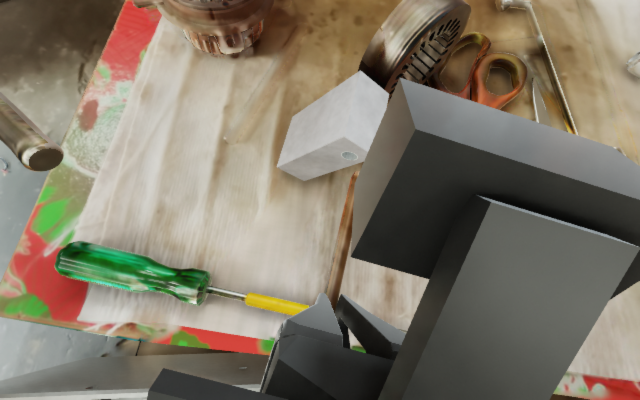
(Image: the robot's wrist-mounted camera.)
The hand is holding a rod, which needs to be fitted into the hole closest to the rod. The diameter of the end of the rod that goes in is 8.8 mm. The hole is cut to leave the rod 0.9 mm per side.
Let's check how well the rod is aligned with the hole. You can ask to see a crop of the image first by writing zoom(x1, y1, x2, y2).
zoom(310, 130, 410, 230)
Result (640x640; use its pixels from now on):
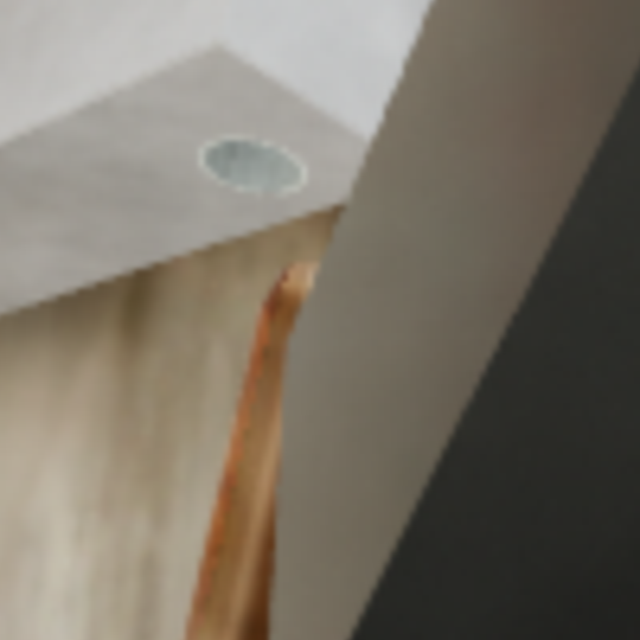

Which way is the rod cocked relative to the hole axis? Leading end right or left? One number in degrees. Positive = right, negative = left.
0

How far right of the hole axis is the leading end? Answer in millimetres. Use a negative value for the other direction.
8.5

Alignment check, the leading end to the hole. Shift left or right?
left

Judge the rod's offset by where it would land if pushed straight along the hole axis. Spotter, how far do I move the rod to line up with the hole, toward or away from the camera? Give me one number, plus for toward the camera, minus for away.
-2.2 mm

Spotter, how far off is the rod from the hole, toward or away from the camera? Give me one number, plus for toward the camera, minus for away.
+2.2 mm
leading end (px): [311, 277]
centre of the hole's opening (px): [252, 166]
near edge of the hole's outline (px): [256, 142]
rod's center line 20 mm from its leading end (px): [270, 457]
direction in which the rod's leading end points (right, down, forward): [0.24, -0.92, 0.32]
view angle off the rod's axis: 65°
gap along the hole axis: 12.1 mm
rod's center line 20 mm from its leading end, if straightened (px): [272, 458]
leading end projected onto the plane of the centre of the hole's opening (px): [334, 173]
